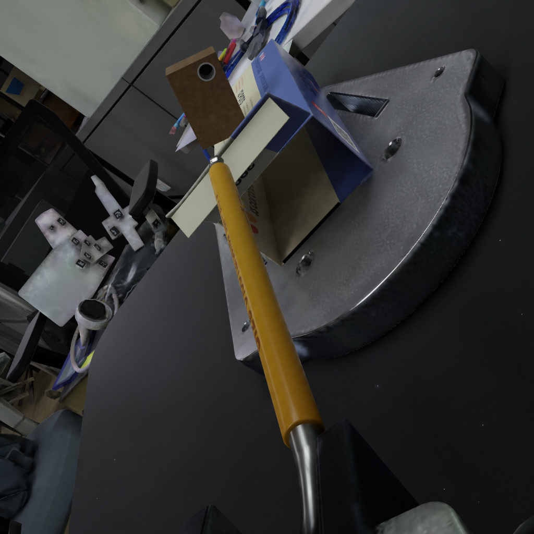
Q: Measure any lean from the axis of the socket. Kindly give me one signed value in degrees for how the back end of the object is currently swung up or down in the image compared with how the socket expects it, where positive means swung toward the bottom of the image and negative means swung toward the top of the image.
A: +4°
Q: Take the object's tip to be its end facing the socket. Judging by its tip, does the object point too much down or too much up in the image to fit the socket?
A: up
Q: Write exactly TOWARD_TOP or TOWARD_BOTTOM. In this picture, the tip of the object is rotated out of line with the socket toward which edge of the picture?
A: TOWARD_TOP
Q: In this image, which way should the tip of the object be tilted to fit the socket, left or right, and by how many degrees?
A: Right, 2 degrees
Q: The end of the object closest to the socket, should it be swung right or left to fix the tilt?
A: It should be swung right.
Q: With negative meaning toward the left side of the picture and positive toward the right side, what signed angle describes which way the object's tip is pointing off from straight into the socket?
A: -2°
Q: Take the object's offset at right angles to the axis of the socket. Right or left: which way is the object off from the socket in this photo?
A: It's off to the left.
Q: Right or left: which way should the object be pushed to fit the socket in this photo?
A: It should be pushed to the right.
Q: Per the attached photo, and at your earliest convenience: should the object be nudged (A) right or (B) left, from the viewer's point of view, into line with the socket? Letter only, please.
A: A
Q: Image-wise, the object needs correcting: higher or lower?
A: Higher
